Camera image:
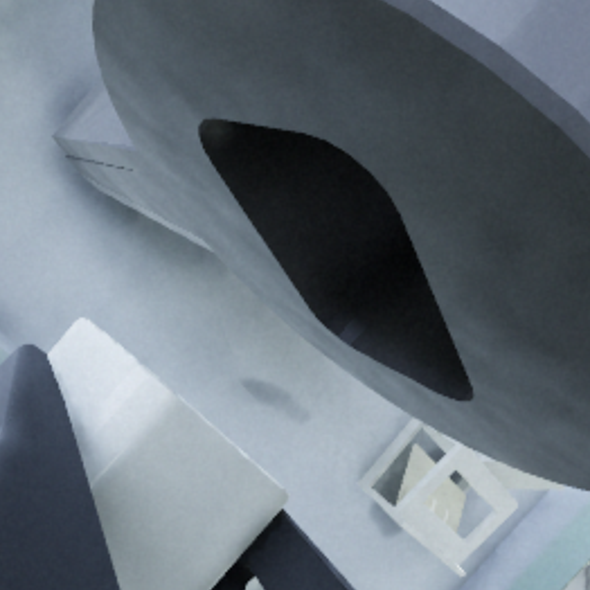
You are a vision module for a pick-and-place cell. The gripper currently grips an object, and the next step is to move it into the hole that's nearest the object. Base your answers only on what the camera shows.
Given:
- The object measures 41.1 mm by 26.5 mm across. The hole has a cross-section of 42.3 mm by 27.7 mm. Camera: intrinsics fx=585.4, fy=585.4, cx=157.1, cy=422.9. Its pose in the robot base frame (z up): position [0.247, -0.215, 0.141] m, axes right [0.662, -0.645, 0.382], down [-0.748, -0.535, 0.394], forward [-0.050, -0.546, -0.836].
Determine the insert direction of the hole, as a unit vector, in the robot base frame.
[1.00, 0.00, 0.00]

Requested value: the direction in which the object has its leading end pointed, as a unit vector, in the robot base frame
[1.00, 0.01, -0.01]

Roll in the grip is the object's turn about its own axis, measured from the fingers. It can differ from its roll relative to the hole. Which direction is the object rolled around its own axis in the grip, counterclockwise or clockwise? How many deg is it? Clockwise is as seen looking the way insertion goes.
Clockwise, 8.5°

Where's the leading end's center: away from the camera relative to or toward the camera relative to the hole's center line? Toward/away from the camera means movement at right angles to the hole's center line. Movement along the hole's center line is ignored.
Away

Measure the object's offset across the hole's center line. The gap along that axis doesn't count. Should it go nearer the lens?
Yes

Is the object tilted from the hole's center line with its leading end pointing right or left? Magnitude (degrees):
Left, 0.9°

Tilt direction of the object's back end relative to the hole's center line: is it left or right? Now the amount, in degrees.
Right, 0.9°

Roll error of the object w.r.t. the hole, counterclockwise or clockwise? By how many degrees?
Counterclockwise, 3.4°

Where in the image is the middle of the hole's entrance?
(340, 274)

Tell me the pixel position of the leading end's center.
(191, 408)

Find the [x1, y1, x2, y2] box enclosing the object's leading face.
[82, 313, 292, 495]

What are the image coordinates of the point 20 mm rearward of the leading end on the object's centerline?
(107, 505)

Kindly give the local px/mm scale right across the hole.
8.8

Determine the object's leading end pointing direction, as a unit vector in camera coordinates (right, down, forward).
[0.65, -0.76, -0.04]

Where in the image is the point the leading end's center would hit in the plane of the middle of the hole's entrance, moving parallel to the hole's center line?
(289, 297)

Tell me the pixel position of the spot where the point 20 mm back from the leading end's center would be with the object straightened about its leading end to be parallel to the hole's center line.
(106, 503)
